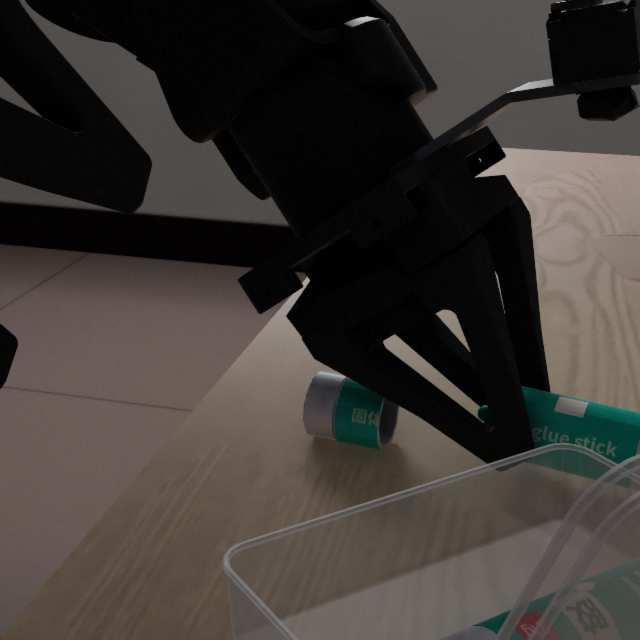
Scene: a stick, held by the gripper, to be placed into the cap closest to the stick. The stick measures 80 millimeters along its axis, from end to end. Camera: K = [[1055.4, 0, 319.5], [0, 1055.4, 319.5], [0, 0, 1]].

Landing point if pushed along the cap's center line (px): (390,396)
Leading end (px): (477,411)
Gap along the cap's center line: 31.8 mm
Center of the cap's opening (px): (388,416)
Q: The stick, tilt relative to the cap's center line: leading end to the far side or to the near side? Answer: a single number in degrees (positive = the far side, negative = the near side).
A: 0
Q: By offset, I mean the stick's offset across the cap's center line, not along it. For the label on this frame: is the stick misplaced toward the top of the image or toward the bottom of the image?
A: Top
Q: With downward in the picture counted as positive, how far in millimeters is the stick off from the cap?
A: -7.3 mm
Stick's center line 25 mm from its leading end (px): (548,428)
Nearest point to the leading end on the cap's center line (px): (475,432)
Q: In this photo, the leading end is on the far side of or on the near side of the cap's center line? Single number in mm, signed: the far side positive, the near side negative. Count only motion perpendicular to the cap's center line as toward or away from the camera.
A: -1.9
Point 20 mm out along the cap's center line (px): (442,426)
